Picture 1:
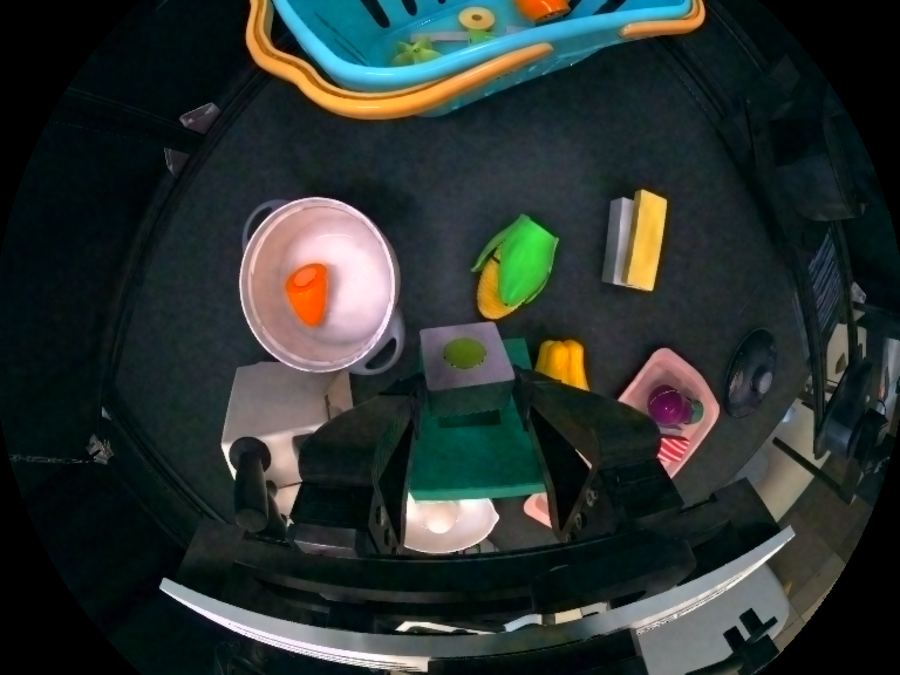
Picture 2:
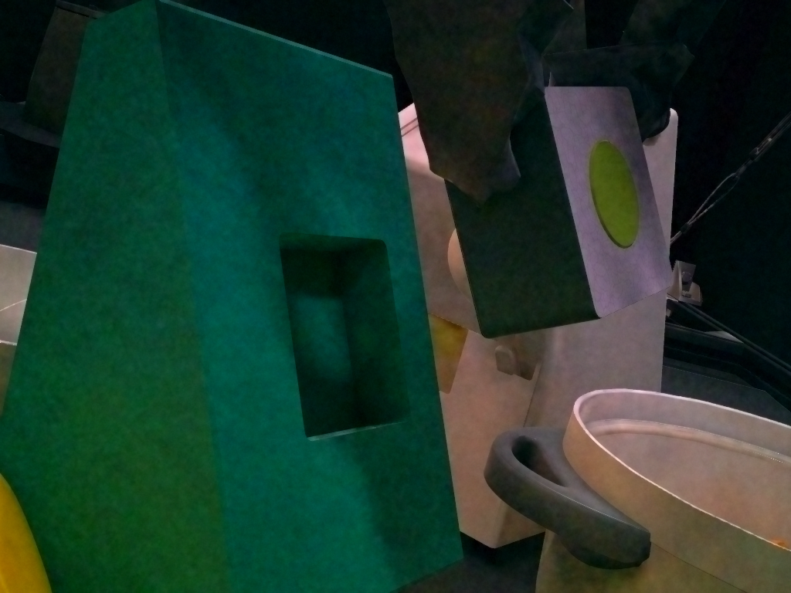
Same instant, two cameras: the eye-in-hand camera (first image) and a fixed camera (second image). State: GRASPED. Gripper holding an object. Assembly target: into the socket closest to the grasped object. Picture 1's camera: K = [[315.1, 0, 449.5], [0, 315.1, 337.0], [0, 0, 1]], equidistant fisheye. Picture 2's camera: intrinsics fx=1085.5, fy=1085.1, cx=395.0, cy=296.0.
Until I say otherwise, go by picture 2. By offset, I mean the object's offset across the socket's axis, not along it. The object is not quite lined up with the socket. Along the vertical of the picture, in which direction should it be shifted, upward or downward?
Downward
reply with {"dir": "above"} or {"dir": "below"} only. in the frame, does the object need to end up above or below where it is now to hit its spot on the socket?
{"dir": "below"}
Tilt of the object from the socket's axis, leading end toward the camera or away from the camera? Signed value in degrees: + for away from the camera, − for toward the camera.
4
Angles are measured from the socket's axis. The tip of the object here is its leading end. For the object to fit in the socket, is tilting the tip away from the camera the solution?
No
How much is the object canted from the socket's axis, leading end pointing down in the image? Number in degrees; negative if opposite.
1
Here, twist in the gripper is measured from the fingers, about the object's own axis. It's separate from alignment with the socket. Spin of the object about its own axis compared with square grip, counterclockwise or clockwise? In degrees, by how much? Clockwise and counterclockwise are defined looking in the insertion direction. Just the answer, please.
counterclockwise, 7°
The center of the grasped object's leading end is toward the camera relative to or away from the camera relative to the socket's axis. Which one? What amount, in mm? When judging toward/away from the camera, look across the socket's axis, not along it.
away, 3.2 mm
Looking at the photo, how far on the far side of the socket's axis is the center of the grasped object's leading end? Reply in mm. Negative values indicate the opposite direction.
3.2
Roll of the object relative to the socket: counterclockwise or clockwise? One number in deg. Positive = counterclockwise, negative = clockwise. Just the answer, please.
8
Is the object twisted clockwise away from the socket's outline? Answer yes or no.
No
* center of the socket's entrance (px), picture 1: (468, 399)
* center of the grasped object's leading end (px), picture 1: (463, 382)
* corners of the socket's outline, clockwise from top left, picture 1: (438, 377), (496, 373), (503, 424), (437, 428)
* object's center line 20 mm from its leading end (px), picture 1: (464, 354)
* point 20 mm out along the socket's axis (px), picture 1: (467, 378)
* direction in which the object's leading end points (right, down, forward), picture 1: [0.02, 0.73, 0.69]
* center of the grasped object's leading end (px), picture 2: (505, 221)
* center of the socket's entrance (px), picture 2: (349, 332)
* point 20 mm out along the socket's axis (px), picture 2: (439, 316)
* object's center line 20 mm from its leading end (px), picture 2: (608, 195)
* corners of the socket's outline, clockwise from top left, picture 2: (277, 231), (385, 239), (411, 420), (306, 442)
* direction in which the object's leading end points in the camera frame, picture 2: [-0.81, 0.18, 0.56]
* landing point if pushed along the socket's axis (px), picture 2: (343, 257)
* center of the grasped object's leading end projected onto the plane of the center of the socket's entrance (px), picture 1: (467, 420)
